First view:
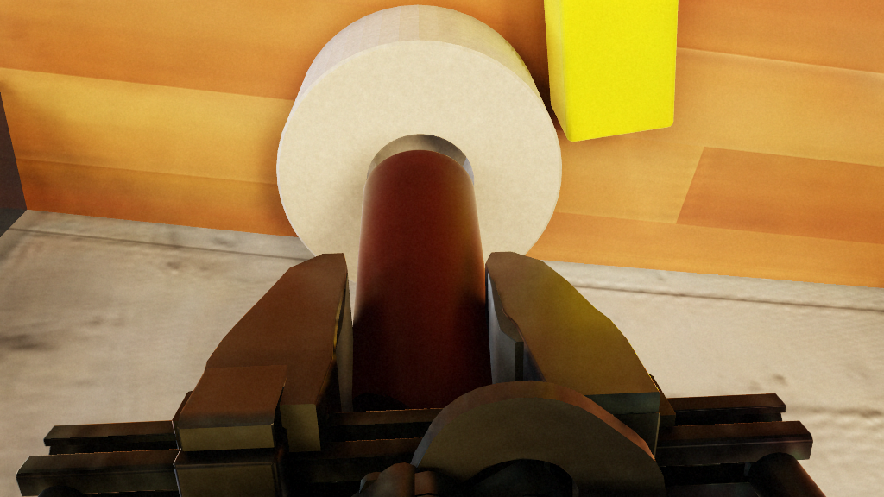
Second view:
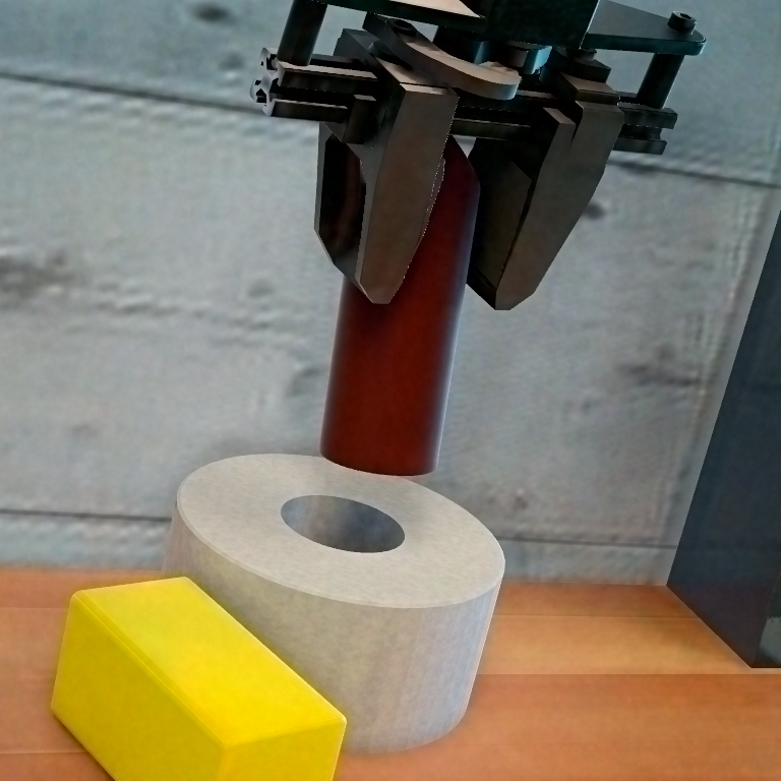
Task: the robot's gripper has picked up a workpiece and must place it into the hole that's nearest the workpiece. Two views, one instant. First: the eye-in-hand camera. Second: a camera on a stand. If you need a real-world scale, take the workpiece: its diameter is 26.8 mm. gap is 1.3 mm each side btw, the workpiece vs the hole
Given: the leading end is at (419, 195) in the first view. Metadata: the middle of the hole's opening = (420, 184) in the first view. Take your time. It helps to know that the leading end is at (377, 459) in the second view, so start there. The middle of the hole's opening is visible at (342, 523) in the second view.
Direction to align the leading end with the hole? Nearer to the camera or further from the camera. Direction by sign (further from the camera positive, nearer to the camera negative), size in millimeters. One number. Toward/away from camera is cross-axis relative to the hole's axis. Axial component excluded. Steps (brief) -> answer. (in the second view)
The second view: leading end at (377, 459), hole at (342, 523)
The first view: leading end at (419, 195), hole at (420, 184)
Let g be the gap along the axis, d the offset away from the second view's camera, and s the offset to the right in the second view
s ≈ 4.3 mm
In the second view it looks 15.6 mm out along the axis: 0.92 g + 0.4 d = 15.6
In the first view it looks -0.4 mm across the axis (right is positive): -0.56 d - 0.83 s = -0.4
Solving: g = 19.4 mm, d = -5.7 mm
Final answer: 5.7
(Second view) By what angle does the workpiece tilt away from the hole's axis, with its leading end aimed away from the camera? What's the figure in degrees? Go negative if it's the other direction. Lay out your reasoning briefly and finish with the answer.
If it were straight, the workpiece would be seen about 69° from end-on
It's seen about 75° from end-on
Its tail end leans 75 - 69 = 6° further from the camera, so its leading end points nearer to the camera
Final answer: -6
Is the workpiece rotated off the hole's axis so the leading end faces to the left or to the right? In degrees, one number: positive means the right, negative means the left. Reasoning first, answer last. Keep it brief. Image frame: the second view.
Leading end at (377, 459)
30 mm back along its center line: (397, 329)
If it were straight, that would be at (407, 335)
The difference has a component of 11.8 px to the left
At about 4.55 px/mm, that's 11.8 / 4.55 = 2.6 mm
Its tail end leans asin(2.6 / 30) = 5° that way, so its leading end points to the right
Final answer: 5
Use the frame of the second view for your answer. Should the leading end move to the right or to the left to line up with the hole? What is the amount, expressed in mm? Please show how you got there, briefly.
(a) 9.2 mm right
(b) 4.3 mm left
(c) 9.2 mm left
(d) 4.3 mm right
Leading end at (377, 459), hole at (342, 523)
Gap along the axis ≈ 19.6 mm
Pushed straight in, it lands at (358, 537)
Its miss has a component of 18.7 px to the right
Scale that way ≈ 4.36 px/mm
Offset = 18.7 / 4.36 = 4.3 mm
Final answer: b
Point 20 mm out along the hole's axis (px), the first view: (421, 221)
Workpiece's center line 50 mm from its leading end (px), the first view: (423, 356)
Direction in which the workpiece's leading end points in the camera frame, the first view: [-0.04, -0.66, 0.75]
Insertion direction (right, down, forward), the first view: [-0.04, -0.54, 0.84]
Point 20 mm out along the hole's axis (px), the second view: (361, 444)
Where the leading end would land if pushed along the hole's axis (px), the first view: (418, 160)
